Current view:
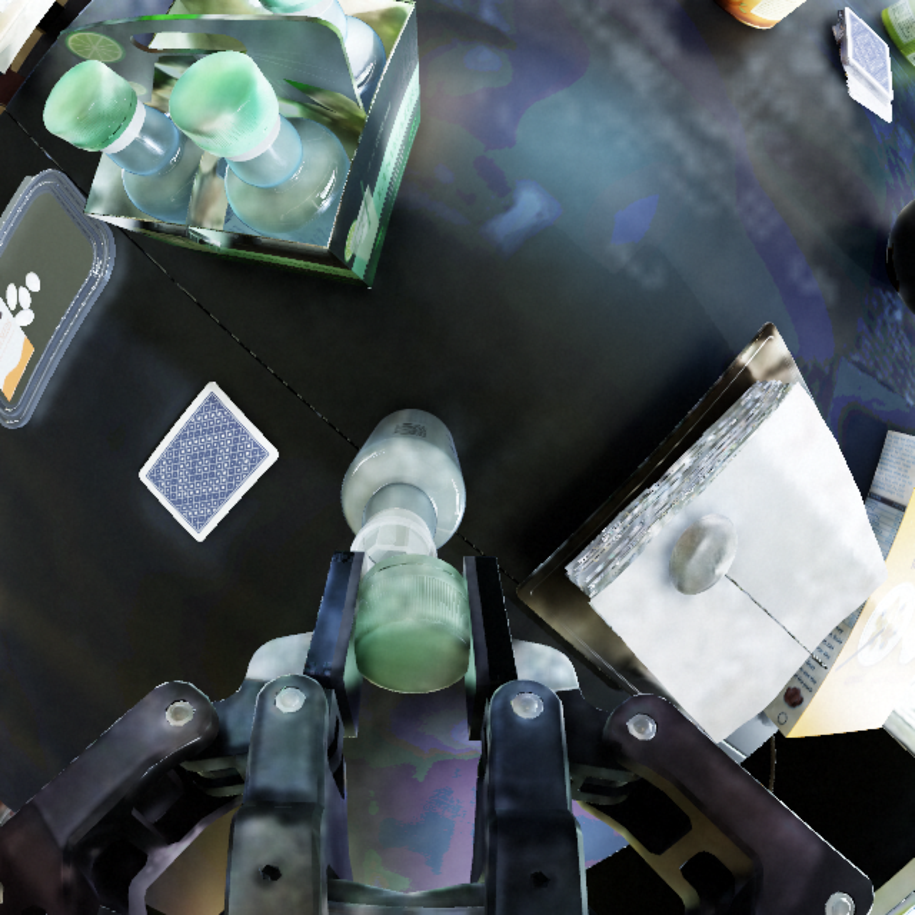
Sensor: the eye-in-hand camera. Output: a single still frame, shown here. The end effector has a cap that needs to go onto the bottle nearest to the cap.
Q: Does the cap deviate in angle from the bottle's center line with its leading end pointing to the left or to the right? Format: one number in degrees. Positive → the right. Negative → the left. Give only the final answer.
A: -2
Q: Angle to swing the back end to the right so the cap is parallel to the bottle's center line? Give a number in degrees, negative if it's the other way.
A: -2
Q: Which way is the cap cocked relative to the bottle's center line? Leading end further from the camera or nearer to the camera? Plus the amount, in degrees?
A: 14° nearer
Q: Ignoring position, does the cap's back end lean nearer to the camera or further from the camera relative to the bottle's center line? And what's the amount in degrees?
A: 14° further
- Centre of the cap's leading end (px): [413, 594]
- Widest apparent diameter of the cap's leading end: 107 px
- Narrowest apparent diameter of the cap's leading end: 77 px
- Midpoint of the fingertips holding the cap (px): [415, 584]
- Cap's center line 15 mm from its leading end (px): [412, 643]
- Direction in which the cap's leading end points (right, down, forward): [-0.06, -0.45, 0.89]
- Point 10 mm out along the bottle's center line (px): [387, 599]
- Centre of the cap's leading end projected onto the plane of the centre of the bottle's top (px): [414, 575]
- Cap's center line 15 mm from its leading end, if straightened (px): [411, 630]
